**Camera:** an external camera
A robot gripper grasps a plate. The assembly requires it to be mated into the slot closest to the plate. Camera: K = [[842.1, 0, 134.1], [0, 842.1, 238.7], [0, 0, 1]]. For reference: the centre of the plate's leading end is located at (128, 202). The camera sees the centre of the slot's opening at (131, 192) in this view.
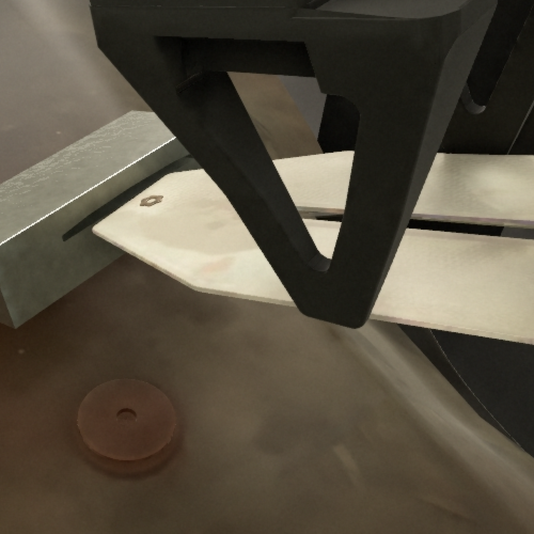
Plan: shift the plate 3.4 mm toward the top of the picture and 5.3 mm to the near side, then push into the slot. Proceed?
No. That move goes the wrong way. Swing the plate's back end 6° toward the bottom of the picture and 4° to the near side, pivoting on its leading end. Move the plate 3.4 mm toward the top of the picture and 5.3 mm to the far side. Then guide it straight in.

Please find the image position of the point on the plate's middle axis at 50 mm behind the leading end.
(260, 208)

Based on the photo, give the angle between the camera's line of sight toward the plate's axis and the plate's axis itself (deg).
47°

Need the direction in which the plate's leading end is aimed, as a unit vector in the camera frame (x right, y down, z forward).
[-0.74, -0.06, 0.67]

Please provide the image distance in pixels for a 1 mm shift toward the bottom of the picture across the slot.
3.1

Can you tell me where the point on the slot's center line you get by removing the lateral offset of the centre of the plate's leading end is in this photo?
(142, 194)

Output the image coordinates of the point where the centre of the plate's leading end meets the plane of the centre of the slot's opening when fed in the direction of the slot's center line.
(118, 200)

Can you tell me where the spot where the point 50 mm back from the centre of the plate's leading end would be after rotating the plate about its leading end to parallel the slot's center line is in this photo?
(251, 226)

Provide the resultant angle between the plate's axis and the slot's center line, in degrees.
7°
